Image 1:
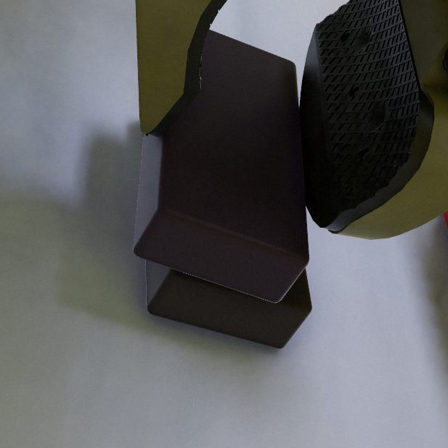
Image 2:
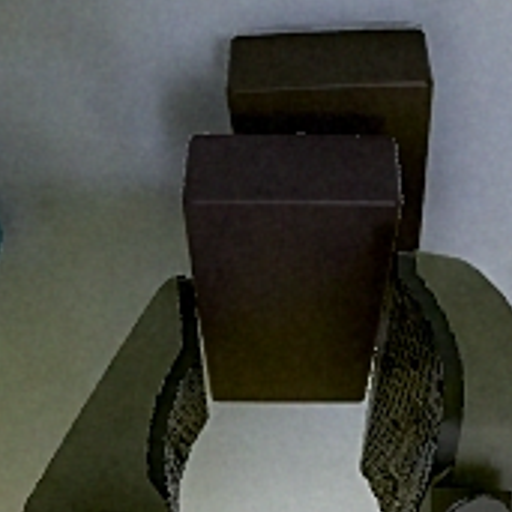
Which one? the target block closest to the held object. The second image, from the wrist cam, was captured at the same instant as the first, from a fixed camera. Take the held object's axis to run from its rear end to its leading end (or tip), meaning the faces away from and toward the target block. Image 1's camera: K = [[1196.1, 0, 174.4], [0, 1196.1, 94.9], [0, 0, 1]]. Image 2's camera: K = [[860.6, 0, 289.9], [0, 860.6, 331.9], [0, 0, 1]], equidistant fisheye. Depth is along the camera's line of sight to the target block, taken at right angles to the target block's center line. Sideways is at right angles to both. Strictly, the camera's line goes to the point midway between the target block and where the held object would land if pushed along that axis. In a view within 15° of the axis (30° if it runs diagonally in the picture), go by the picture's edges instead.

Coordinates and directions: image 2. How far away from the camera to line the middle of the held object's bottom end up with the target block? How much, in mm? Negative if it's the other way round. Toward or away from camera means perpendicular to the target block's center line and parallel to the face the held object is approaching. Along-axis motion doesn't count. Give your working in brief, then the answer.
Image 2: leading end at (289, 256), target block at (334, 220)
Image 1: leading end at (208, 171), target block at (233, 182)
Let g be the gap along the axis, d the offset away from image 2's camera, and s the offset to the right in image 2
s ≈ -7.5 mm
In image 2 it looks 5.7 mm out along the axis: 0.77 g + 0.64 d + 0.02 s = 5.7
In image 1 it looks -0.8 mm out along the axis: 0.81 g - 0.54 d + 0.23 s = -0.8
Solving: g = 4.0 mm, d = 4.3 mm
Final answer: -4.3
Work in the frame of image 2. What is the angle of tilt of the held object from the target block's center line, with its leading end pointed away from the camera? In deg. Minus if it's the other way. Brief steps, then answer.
Leading end at (289, 256)
10 mm back along its center line: (289, 307)
If it were straight, that would be at (289, 306)
The difference has a component of 0.8 px further from the camera
At about 3.51 px/mm, that's 0.8 / 3.51 = 0.2 mm
Its rear end leans asin(0.2 / 10) = 1° that way, so its leading end points nearer to the camera
Final answer: -1
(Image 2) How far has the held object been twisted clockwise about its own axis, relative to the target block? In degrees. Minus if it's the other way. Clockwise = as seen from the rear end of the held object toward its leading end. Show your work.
Across its leading end, its midline runs from (201, 256) to (377, 257)
Matched to the target block, that would run from (202, 260) to (377, 253)
So it's rolled about 4° clockwise
Final answer: 4
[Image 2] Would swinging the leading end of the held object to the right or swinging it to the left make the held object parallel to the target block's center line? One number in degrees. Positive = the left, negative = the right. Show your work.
Leading end at (289, 256)
10 mm back along its center line: (289, 307)
If it were straight, that would be at (289, 306)
The difference has a component of 0.1 px to the left
At about 6.27 px/mm, that's 0.1 / 6.27 = 0.0 mm
Its rear end leans asin(0.0 / 10) = 0° that way
Final answer: 0
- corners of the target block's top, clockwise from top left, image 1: (161, 71), (282, 110), (316, 313), (171, 272)
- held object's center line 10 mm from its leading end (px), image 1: (230, 137)
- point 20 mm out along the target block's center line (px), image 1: (277, 112)
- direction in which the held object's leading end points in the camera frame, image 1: [-0.40, 0.71, 0.58]
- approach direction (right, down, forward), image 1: [-0.40, 0.73, 0.56]
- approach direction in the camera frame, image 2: [0.00, -0.85, 0.53]
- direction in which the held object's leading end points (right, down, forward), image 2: [0.00, -0.86, 0.51]
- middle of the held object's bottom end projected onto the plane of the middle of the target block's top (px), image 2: (289, 237)
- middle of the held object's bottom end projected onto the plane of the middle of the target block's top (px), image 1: (200, 185)
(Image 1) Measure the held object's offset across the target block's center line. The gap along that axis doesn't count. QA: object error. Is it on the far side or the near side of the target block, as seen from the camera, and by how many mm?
Near side, 6.9 mm
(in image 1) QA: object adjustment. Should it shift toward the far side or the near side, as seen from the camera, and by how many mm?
Far side, 6.9 mm
